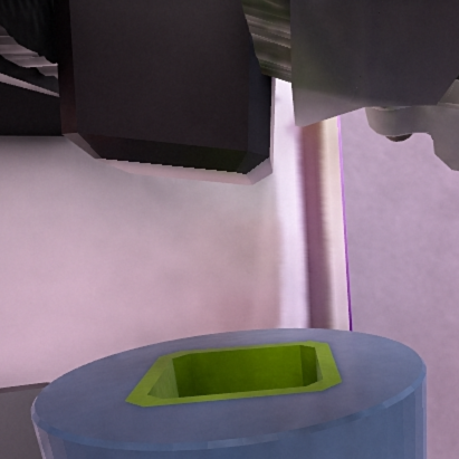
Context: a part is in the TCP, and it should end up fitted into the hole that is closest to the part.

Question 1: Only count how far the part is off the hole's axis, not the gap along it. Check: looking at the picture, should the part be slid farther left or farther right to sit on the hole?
Farther right
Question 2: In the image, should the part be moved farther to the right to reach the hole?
Yes
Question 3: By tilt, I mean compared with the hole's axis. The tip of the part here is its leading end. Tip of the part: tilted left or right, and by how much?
Left by 8°
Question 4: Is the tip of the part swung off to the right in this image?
No.
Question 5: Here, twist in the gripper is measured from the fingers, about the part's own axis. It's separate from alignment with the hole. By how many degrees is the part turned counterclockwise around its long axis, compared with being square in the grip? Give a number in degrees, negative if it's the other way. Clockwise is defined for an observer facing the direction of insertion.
1
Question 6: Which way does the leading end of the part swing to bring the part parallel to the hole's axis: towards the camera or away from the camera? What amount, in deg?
2 degrees away
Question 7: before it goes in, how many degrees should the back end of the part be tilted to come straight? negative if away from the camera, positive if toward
+2°
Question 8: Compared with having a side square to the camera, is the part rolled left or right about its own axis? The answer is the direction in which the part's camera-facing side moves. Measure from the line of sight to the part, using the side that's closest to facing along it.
Left
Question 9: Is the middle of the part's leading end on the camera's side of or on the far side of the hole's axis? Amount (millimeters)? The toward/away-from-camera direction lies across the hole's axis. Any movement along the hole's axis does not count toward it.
4 mm to the camera's side
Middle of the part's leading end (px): [183, 173]
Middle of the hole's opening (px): [241, 368]
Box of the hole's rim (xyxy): [142, 343, 324, 400]
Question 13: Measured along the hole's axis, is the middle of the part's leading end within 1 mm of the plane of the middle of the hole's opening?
No
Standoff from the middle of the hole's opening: 26 mm
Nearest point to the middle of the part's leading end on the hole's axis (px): [216, 174]
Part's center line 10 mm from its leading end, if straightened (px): [168, 78]
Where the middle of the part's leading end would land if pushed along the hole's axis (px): [213, 378]
